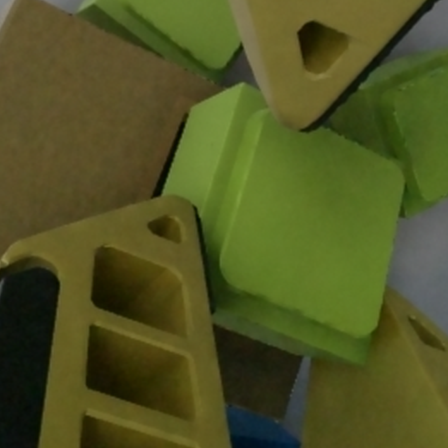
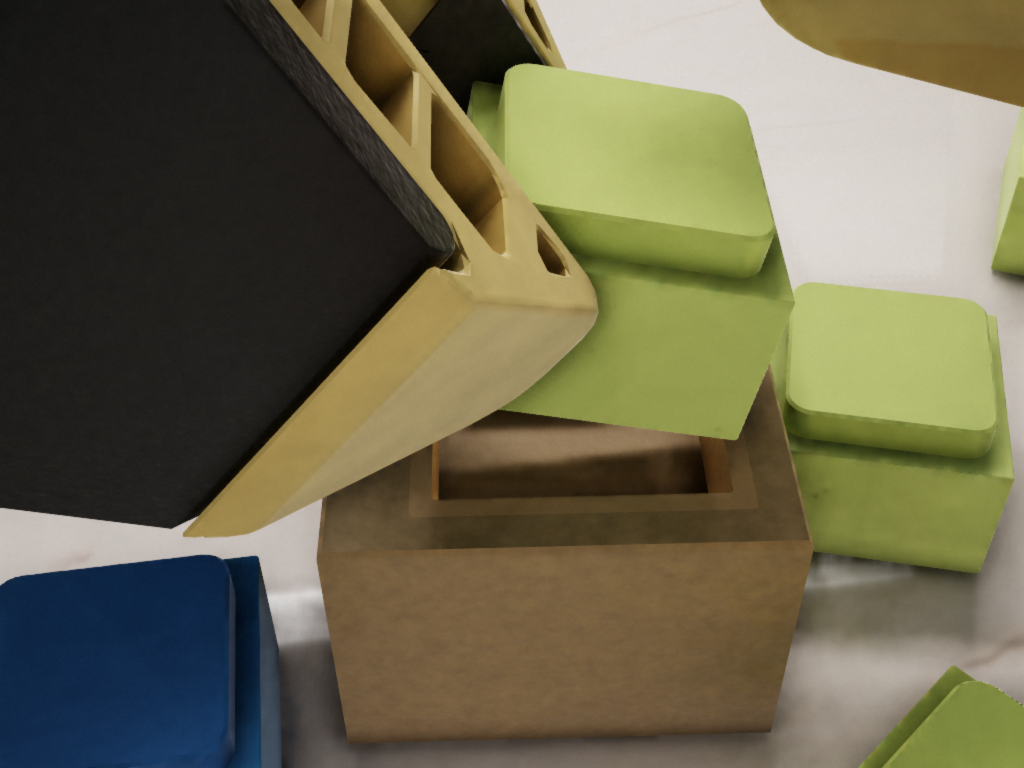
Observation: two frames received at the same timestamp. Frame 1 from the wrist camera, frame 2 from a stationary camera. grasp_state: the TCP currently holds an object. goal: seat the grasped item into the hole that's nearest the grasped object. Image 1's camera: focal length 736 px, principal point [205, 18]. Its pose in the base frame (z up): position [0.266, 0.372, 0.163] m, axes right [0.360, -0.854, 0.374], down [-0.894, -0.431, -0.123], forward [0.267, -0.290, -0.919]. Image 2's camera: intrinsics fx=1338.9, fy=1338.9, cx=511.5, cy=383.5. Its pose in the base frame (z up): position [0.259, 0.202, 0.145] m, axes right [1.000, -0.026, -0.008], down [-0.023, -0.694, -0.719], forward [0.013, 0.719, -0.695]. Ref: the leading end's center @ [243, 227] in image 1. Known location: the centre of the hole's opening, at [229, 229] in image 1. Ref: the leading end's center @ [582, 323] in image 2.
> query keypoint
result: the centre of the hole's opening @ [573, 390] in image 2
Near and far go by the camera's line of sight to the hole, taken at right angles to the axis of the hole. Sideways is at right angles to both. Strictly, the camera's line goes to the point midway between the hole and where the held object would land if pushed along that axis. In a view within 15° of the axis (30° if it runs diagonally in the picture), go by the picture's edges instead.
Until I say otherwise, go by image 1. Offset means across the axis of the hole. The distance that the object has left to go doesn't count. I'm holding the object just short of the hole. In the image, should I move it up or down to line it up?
down

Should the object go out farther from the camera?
Yes

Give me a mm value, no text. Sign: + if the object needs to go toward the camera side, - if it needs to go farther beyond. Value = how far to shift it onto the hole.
-1.7

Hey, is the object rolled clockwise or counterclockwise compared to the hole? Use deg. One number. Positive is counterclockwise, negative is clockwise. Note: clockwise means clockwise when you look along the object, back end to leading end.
-1.3

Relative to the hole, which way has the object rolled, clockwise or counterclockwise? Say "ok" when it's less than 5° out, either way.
ok

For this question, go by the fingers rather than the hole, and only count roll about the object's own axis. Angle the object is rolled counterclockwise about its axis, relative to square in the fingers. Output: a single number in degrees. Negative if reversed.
-1.1
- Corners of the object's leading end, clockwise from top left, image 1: [192, 105], [338, 176], [296, 355], [128, 288]
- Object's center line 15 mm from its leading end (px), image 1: [288, 222]
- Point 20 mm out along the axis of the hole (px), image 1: [280, 246]
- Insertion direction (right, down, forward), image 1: [-0.37, 0.12, 0.92]
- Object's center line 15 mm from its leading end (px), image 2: [614, 215]
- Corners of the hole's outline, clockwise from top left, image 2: [435, 302], [696, 296], [733, 492], [431, 499]
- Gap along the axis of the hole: 8.8 mm
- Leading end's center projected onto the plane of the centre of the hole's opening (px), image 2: [580, 379]
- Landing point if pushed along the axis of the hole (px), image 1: [222, 221]

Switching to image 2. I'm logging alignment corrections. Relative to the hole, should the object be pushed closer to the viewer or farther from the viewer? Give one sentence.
It should be pushed closer to the viewer.
